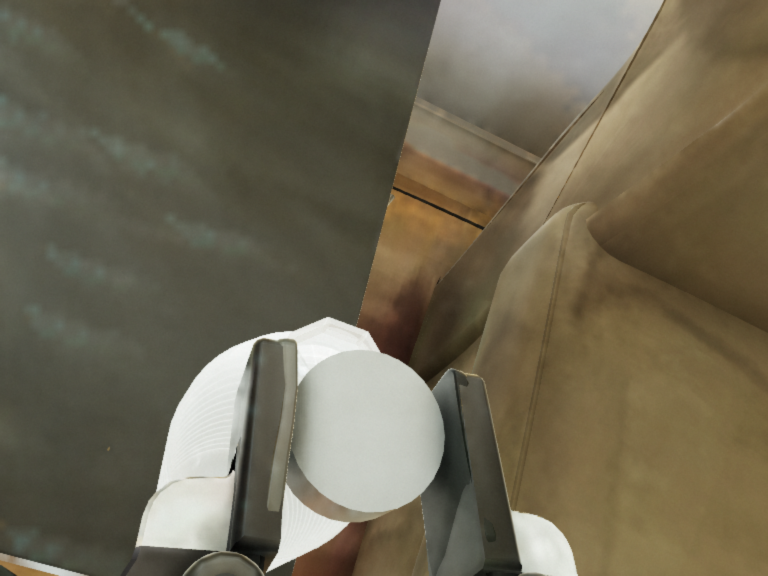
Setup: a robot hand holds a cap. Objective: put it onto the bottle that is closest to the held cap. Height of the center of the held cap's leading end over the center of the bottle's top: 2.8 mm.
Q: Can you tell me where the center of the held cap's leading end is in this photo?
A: [350, 442]
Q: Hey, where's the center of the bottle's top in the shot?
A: [335, 370]
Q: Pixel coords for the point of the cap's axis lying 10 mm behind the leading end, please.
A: [366, 429]
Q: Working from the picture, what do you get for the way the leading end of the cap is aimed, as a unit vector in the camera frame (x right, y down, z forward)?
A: [-0.33, 0.45, 0.83]
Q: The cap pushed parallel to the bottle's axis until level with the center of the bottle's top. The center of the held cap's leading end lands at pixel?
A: [346, 446]
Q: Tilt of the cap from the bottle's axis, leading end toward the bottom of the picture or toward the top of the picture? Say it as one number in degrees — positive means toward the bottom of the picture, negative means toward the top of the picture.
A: -1
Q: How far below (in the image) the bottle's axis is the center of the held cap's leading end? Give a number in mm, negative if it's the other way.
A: +16
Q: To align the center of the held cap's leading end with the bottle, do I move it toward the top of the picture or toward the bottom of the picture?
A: up
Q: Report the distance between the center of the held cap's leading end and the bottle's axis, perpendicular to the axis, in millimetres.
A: 16 mm
